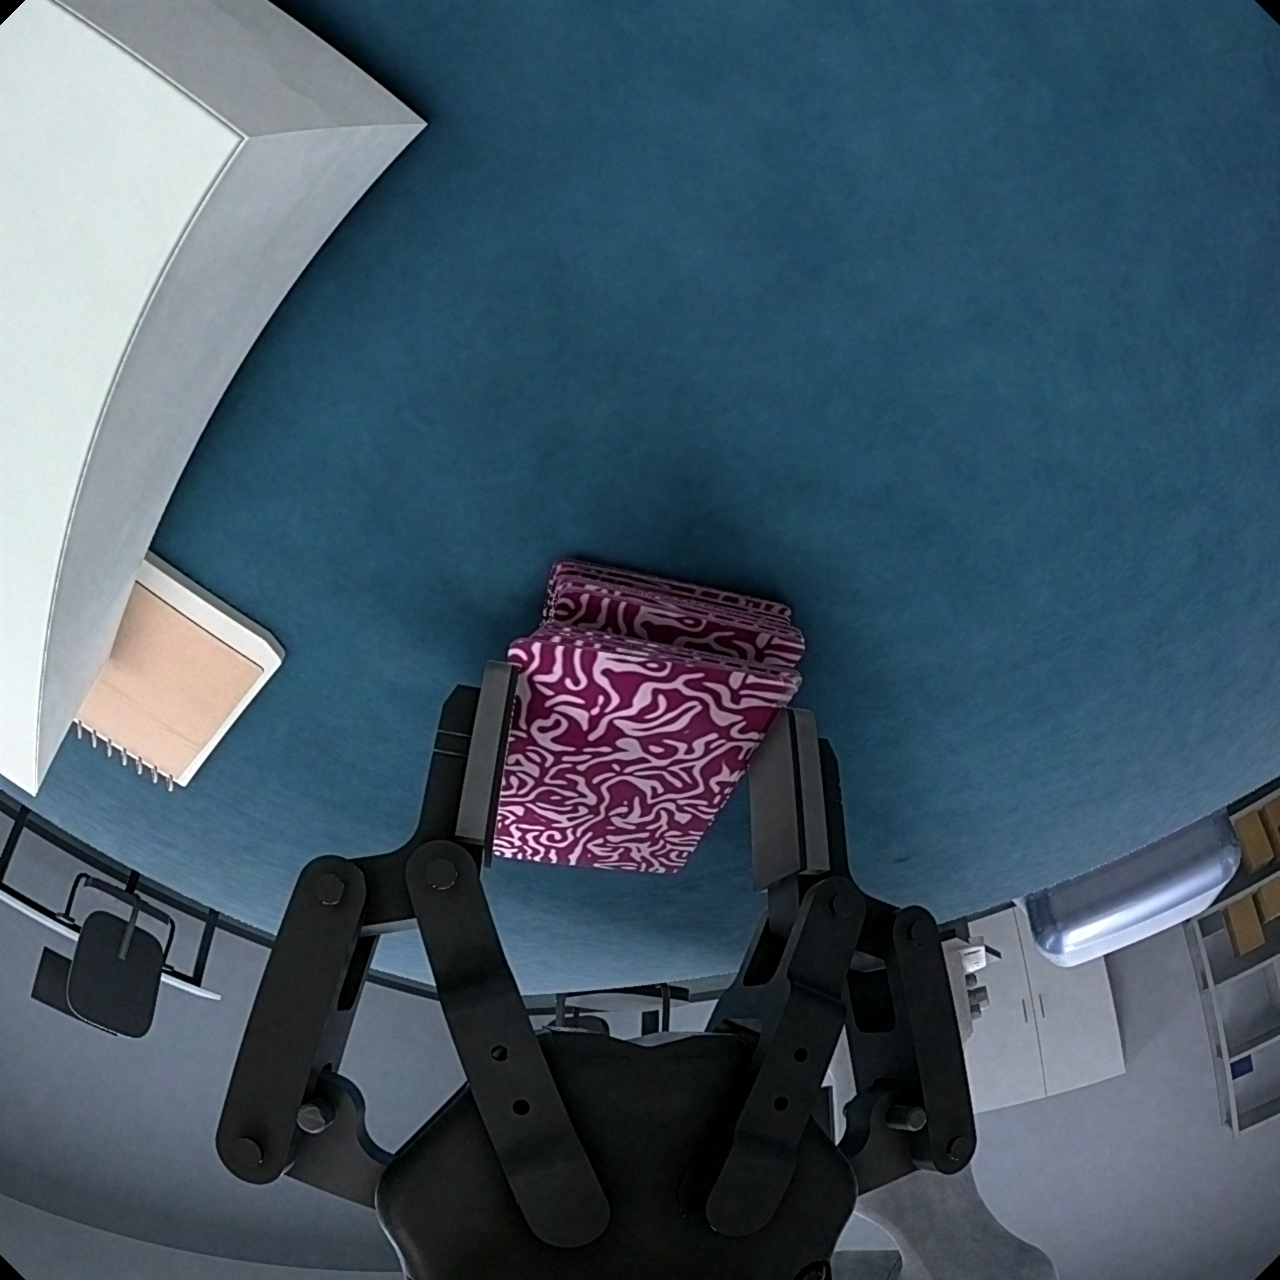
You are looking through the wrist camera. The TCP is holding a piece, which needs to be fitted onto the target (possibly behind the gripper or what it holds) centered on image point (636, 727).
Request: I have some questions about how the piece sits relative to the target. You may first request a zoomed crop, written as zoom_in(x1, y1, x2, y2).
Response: zoom_in(400, 380, 980, 960)
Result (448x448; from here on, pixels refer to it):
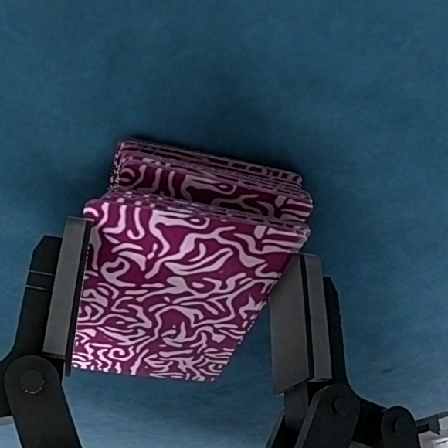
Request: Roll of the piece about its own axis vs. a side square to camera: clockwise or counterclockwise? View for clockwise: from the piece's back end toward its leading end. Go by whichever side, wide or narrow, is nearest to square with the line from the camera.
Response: clockwise
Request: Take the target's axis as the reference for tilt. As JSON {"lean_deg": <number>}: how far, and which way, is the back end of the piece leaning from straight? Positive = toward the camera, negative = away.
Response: {"lean_deg": 6.4}
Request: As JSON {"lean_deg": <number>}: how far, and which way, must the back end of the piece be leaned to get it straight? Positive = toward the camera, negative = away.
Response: {"lean_deg": -6.4}
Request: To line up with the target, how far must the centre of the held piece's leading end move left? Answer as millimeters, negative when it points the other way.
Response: -2.6
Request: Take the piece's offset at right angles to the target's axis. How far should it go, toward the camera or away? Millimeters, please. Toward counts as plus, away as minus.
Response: -1.2 mm
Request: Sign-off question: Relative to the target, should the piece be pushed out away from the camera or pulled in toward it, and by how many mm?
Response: Out away from the camera, 1.2 mm
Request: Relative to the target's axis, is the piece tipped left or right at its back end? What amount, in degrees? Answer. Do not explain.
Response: 2.2 deg right
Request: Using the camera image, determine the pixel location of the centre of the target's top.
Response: [182, 268]
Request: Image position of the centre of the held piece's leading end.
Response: [173, 303]
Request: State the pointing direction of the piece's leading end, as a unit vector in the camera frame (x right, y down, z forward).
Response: [-0.02, -0.66, 0.75]
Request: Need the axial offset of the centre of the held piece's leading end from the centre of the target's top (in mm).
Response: 14.7
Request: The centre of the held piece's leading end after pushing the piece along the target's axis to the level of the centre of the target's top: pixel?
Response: [174, 266]
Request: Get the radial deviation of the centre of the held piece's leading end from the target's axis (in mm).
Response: 2.8
